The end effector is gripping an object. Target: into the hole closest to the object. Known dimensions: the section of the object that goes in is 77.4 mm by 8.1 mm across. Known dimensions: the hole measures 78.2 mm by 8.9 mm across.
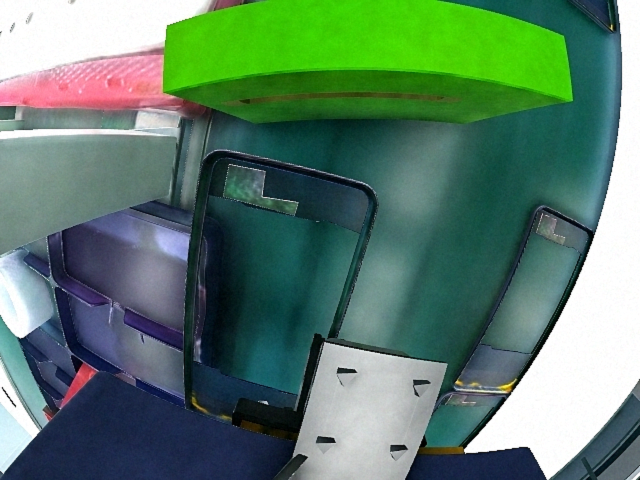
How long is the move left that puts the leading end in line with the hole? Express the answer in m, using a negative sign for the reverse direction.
-0.020
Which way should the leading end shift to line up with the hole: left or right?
right
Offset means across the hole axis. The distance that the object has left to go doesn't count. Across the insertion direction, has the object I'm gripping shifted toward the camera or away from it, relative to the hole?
It has shifted away from the camera.
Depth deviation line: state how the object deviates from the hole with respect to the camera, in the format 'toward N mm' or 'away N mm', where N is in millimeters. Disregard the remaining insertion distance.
away 10 mm
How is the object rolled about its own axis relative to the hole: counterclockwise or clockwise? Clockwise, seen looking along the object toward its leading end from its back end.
clockwise
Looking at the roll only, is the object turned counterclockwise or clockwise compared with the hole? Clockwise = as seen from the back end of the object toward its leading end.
clockwise
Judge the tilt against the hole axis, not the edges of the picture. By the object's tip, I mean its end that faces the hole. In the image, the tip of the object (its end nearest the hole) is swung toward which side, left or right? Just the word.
right
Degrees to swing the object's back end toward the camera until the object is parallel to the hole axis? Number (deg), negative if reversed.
-1.4
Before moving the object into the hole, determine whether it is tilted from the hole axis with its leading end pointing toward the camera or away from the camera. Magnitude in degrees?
away, 1.4°
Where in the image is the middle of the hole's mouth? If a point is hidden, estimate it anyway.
x=341, y=95
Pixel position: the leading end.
x=292, y=163
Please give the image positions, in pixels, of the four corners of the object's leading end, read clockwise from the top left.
x=213, y=147, x=220, y=148, x=371, y=184, x=373, y=184
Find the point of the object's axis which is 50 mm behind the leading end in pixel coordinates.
x=267, y=274
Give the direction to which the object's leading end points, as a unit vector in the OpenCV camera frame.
[0.24, -0.94, -0.24]
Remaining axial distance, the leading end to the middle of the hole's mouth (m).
0.026 m
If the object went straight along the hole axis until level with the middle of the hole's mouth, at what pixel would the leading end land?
x=290, y=101
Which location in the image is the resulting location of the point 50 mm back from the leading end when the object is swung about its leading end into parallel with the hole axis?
x=297, y=276
